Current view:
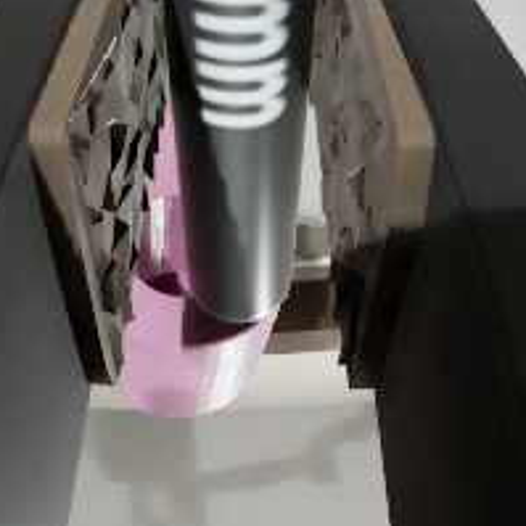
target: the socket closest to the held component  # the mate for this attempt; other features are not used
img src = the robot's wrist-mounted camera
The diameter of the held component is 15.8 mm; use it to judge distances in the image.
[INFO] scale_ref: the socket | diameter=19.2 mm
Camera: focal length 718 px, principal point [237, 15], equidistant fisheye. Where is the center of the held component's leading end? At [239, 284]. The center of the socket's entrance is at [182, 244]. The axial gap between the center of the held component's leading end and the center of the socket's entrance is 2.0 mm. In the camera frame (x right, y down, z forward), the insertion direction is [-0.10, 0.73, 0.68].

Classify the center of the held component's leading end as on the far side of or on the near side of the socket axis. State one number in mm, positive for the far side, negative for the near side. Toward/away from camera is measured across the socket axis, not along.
-7

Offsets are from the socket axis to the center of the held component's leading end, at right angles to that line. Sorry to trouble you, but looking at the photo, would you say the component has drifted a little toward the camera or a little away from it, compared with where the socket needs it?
toward

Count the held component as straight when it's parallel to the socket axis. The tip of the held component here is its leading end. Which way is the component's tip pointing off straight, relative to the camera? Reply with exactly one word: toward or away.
toward

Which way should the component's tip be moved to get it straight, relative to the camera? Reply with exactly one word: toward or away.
away

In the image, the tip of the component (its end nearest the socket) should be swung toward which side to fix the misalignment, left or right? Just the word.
left

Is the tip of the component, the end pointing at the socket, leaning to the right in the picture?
Yes

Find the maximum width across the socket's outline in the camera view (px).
118

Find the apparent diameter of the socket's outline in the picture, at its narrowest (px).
102

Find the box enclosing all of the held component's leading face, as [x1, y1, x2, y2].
[190, 244, 289, 326]

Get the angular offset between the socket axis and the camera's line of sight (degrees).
29

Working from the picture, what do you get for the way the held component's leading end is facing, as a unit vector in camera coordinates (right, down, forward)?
[0.00, 0.80, 0.59]

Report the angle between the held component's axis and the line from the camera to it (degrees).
32

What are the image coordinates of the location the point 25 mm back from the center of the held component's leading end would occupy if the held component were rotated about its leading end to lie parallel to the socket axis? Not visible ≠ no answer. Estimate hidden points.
[259, 200]

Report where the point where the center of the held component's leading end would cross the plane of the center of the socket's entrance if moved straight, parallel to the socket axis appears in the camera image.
[238, 289]

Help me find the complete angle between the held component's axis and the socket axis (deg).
9
